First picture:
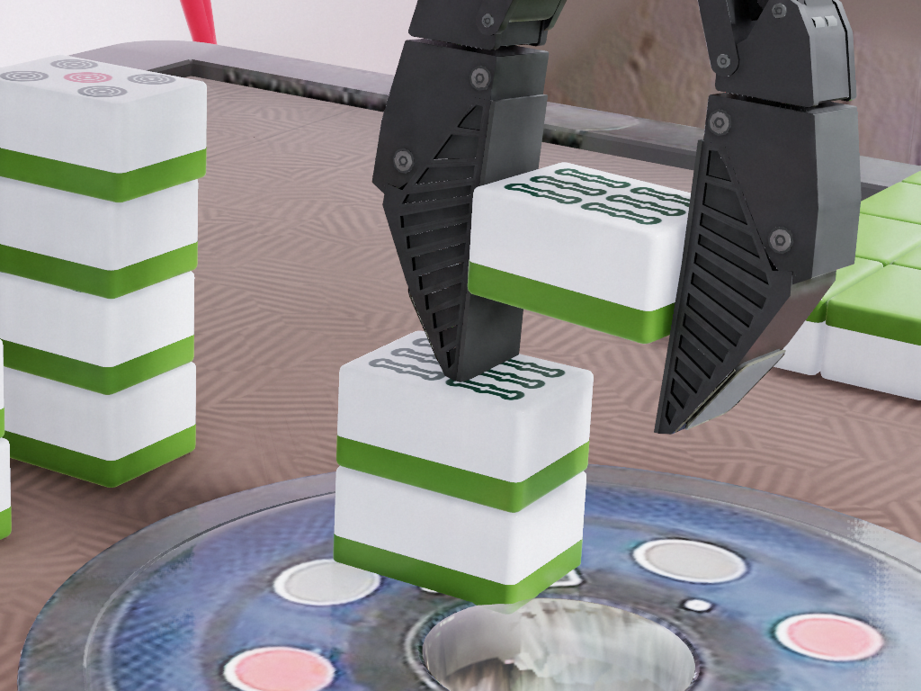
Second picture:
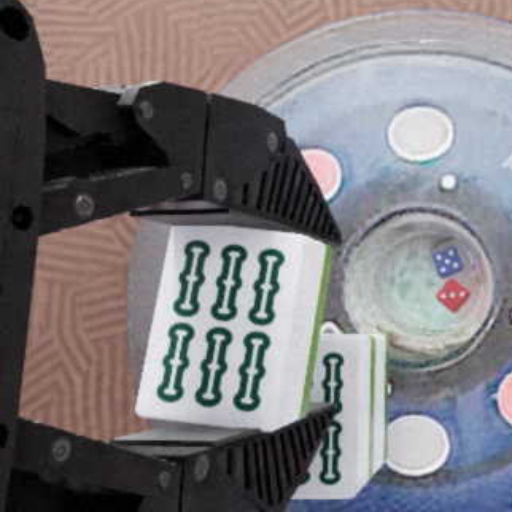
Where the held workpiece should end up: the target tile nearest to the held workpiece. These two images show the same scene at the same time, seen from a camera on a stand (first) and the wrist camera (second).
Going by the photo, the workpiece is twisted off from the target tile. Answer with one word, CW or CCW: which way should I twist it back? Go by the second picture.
CCW
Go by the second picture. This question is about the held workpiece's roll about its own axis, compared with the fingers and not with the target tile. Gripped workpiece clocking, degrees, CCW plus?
-6.8°
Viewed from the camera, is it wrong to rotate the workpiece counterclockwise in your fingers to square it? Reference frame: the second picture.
No
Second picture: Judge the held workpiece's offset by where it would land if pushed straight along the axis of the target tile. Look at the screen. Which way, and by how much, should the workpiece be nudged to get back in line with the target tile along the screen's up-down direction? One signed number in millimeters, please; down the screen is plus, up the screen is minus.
+30.3 mm
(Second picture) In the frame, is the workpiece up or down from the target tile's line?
It's up from the line in the frame.
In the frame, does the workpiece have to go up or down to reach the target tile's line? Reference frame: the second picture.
It has to go down in the frame.
